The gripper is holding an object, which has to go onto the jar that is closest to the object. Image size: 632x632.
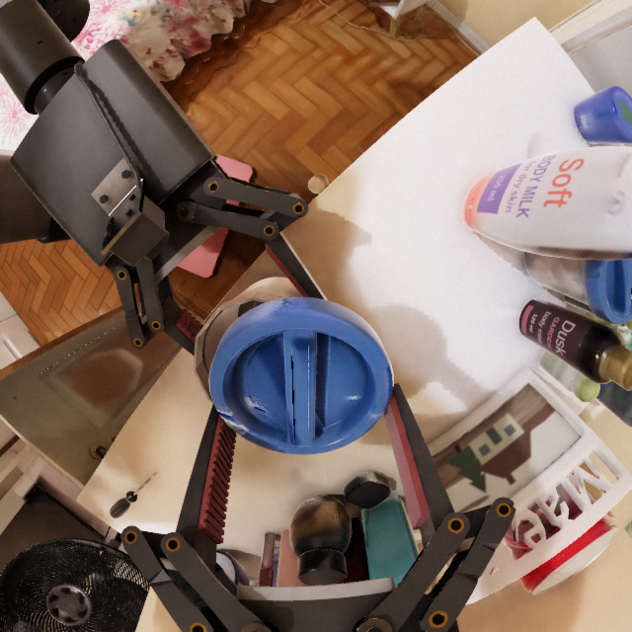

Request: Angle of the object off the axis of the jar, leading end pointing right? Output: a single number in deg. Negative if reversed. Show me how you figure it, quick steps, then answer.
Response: Leading end at (300, 375)
10 mm back along its center line: (300, 387)
If it were straight, that would be at (300, 385)
The difference has a component of 1.1 px right
At about 2.09 px/mm, that's 1.1 / 2.09 = 0.5 mm
Its rear end leans asin(0.5 / 10) = 3° that way, so its leading end points left
Final answer: -3
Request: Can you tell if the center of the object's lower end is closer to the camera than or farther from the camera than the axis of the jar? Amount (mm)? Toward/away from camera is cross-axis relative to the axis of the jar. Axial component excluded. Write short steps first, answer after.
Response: Leading end at (300, 375), jar at (260, 368)
Gap along the axis ≈ 8.6 mm
Pushed straight on, it lands at (301, 367)
Its miss has a component of 8.6 px closer to the camera
Scale that way ≈ 1.67 px/mm
Offset = 8.6 / 1.67 = 5.1 mm
Final answer: closer, 5.1 mm
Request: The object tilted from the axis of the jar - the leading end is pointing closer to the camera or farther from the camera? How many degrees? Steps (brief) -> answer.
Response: If it were straight, the object would be seen about 28° from end-on
It's seen about 37° from end-on
Its rear end leans 37 - 28 = 9° farther from the camera, so its leading end points closer to the camera
Final answer: closer, 9°
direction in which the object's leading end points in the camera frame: [-0.04, -0.44, 0.90]
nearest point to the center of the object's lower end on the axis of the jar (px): (258, 376)
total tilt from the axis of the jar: 9°
